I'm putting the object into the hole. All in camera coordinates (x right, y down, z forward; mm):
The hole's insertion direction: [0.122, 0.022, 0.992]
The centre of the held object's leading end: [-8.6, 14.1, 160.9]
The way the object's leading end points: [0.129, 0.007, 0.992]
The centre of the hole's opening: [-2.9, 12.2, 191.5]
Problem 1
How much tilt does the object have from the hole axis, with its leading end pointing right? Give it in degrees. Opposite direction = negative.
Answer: 0

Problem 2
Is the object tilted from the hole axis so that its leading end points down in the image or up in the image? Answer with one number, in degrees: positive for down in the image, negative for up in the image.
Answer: -1

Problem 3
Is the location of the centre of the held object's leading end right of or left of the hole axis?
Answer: left

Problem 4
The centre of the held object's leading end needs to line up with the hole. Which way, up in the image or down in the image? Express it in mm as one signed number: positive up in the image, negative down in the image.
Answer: 2.5
